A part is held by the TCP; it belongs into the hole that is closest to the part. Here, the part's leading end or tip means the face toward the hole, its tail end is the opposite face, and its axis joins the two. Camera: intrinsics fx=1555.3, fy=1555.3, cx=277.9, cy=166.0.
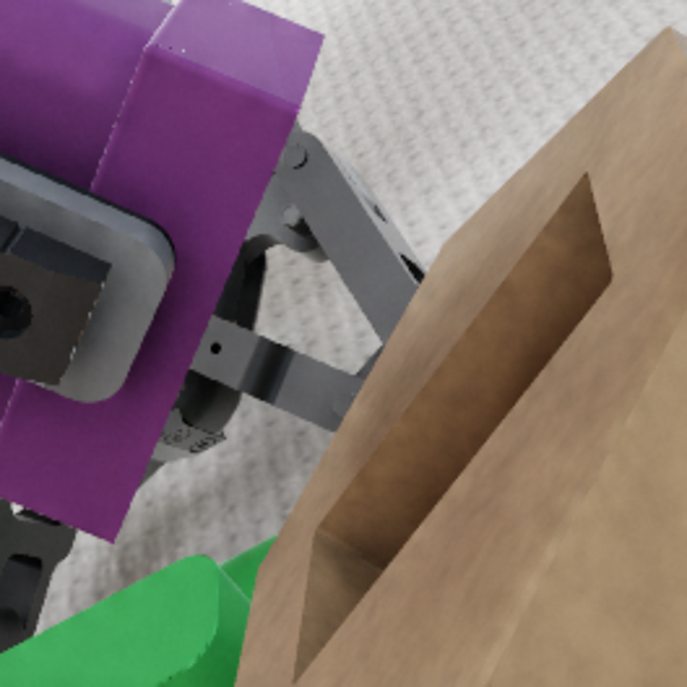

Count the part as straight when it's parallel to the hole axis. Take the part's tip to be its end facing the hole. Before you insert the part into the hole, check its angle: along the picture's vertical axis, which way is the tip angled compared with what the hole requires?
Up
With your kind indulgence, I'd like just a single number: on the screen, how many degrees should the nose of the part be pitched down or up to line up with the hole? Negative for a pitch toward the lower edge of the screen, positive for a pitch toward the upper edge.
-9°
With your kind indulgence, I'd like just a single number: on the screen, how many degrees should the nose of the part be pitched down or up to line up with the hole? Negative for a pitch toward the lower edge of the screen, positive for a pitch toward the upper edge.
-9°
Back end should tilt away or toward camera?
toward
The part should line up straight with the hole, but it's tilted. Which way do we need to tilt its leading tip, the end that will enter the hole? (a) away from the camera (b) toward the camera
a
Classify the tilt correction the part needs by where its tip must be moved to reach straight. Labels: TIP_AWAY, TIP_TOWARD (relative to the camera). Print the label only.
TIP_AWAY
